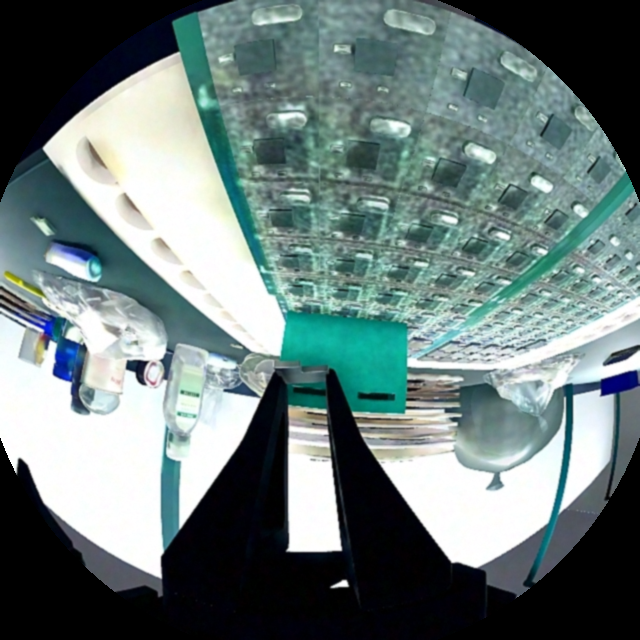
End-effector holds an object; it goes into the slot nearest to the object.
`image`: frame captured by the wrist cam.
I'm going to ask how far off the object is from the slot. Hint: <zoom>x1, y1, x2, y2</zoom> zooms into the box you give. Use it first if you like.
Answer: <zoom>250, 300, 350, 400</zoom>
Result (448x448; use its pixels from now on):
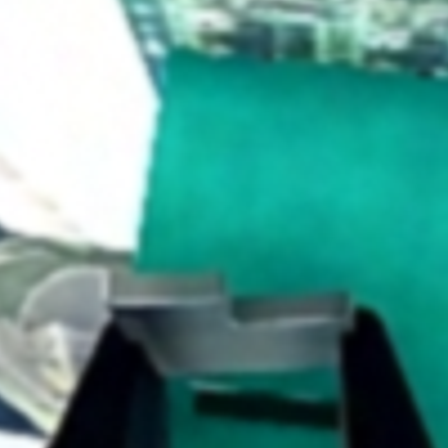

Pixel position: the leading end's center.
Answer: (249, 360)

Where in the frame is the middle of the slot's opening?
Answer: (271, 407)

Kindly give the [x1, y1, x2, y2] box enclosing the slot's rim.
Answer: [181, 381, 361, 432]

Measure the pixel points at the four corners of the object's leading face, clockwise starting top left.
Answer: (147, 352), (350, 342), (352, 367), (147, 377)

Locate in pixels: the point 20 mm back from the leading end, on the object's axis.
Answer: (228, 286)

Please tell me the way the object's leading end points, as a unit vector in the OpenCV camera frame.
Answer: [0.02, 0.51, 0.86]

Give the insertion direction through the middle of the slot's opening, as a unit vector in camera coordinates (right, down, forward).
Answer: [-0.01, 0.34, 0.94]

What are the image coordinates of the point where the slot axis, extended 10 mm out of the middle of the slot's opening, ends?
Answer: (269, 402)

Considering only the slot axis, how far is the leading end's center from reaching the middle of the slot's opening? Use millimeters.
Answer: Can't tell exactly from nearly end-on: about 18 to 31 mm. A look from the side would settle it.

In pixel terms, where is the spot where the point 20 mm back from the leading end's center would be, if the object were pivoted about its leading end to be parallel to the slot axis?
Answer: (236, 335)

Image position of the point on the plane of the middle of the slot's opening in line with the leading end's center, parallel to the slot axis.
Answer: (258, 378)

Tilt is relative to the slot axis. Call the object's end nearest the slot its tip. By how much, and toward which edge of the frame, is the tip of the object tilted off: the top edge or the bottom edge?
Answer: 11° toward the bottom edge

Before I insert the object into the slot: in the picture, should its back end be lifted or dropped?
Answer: Dropped

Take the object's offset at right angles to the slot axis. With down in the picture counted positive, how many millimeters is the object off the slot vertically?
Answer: -3.2 mm

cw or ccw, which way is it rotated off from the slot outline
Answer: ccw

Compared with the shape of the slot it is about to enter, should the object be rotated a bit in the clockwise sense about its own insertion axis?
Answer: Yes
